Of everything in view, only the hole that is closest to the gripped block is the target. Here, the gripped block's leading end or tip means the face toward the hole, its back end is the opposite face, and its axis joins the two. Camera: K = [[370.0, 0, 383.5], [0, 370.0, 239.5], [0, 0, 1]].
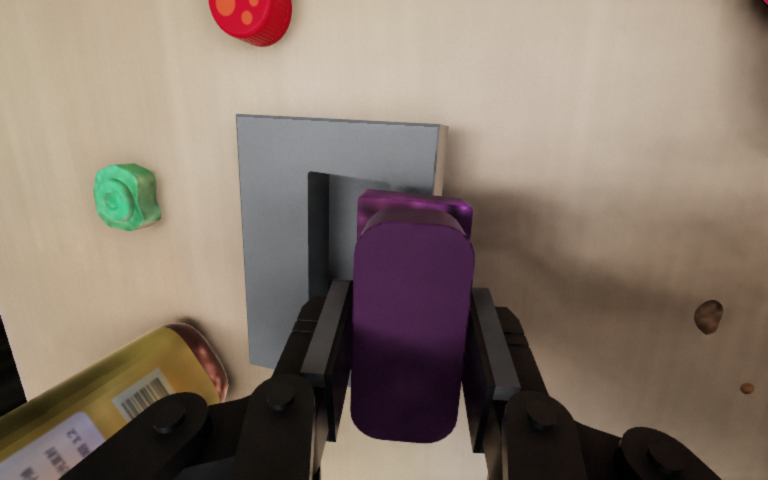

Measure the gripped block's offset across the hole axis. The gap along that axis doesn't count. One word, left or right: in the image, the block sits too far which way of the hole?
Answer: right

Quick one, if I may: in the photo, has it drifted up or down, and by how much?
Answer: Down, 3 mm

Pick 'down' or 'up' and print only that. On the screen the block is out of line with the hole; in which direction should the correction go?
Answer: up

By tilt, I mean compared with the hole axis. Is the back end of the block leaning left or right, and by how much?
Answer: Right, 11.4°

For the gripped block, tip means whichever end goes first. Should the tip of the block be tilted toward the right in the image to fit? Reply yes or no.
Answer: yes
